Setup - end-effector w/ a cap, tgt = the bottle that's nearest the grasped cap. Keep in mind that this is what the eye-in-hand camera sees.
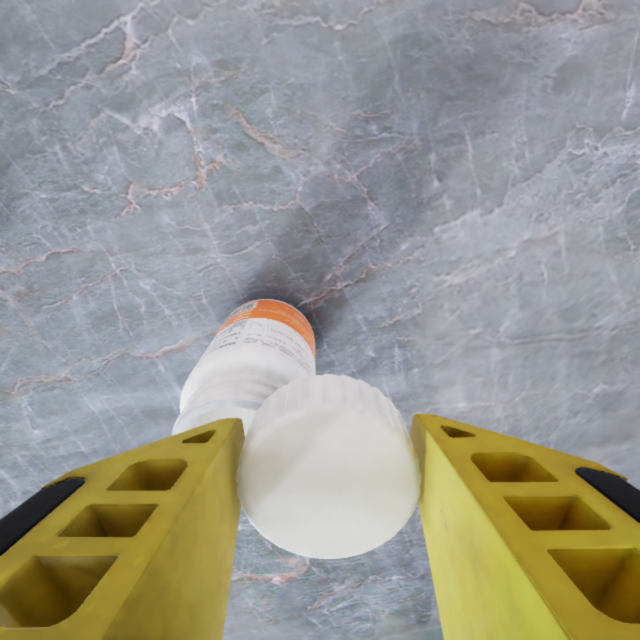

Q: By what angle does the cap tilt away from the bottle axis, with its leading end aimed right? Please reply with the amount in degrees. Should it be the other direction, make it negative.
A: 2
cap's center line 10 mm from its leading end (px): (328, 473)
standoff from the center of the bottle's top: 3 mm
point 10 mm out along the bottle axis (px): (227, 484)
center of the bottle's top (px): (235, 457)
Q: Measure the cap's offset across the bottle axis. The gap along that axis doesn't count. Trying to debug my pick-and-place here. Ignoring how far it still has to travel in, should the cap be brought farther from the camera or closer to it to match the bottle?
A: Farther
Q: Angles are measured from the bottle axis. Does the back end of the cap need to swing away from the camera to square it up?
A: Yes
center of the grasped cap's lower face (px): (327, 447)
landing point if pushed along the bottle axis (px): (327, 439)
